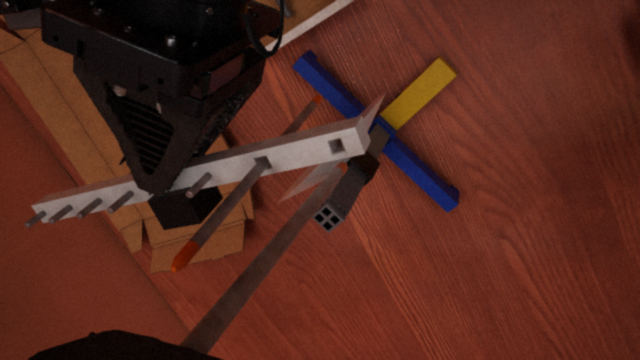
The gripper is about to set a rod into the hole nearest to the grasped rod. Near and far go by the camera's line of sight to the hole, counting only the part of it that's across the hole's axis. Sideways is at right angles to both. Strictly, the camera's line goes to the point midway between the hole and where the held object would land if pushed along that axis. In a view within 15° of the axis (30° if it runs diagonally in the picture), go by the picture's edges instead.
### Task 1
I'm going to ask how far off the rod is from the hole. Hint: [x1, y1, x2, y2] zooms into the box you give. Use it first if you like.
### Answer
[300, 110, 410, 220]
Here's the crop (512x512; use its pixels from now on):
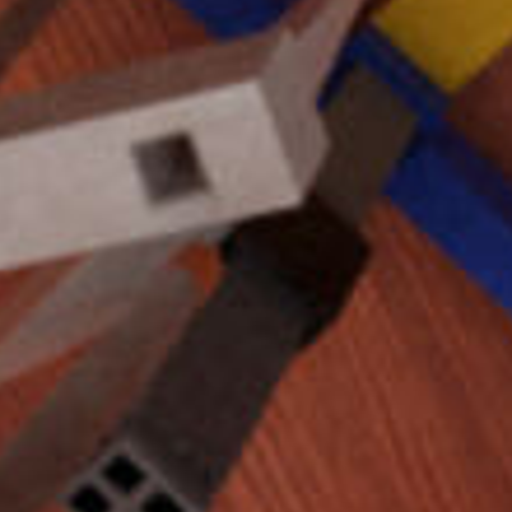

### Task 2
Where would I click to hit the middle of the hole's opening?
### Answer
(168, 169)

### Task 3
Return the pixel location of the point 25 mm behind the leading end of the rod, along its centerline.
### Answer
(148, 326)

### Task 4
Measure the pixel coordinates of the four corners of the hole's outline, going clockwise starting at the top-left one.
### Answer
(128, 148), (186, 133), (207, 190), (150, 204)

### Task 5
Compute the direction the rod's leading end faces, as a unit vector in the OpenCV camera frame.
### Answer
[0.25, -0.28, 0.93]

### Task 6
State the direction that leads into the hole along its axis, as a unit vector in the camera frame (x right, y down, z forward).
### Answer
[0.29, -0.46, 0.84]

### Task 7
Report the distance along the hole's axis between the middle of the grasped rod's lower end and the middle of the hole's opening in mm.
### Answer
2.5 mm

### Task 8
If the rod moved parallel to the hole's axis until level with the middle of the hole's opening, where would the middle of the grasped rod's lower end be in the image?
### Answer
(211, 245)

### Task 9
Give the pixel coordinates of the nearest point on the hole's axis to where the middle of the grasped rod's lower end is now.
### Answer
(161, 179)

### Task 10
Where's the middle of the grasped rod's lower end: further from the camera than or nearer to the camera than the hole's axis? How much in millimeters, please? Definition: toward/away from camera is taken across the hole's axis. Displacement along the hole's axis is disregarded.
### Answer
4.8 mm further

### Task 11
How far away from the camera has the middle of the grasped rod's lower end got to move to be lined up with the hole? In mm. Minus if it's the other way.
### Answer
-4.8

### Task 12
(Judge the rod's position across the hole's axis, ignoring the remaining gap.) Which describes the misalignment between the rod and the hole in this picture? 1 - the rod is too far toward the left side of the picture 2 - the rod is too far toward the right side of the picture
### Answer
2

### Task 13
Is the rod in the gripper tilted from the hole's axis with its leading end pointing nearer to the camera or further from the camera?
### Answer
further

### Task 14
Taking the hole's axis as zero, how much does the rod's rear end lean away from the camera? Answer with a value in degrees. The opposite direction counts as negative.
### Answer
-11.5
